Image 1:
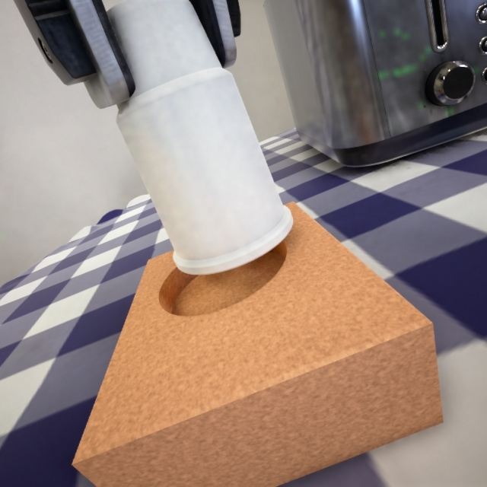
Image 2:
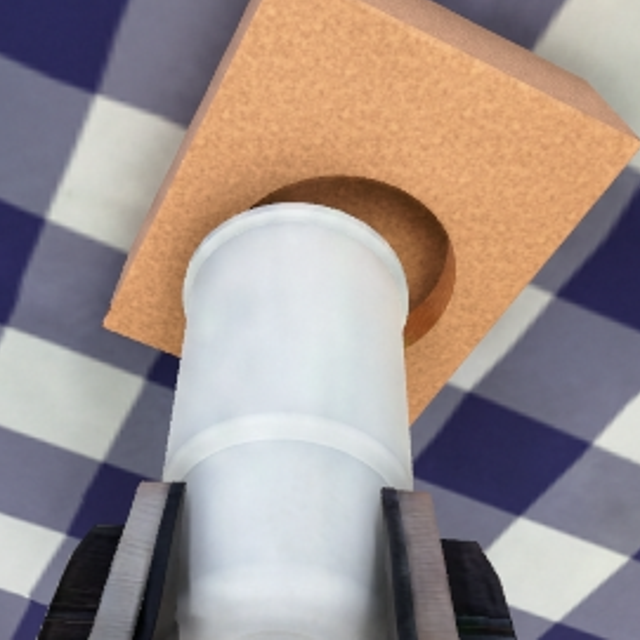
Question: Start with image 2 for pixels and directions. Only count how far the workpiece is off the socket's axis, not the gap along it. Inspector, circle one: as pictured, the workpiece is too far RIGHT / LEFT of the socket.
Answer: Left
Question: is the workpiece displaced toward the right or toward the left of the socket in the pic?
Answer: toward the left
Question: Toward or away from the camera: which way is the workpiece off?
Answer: Toward the camera
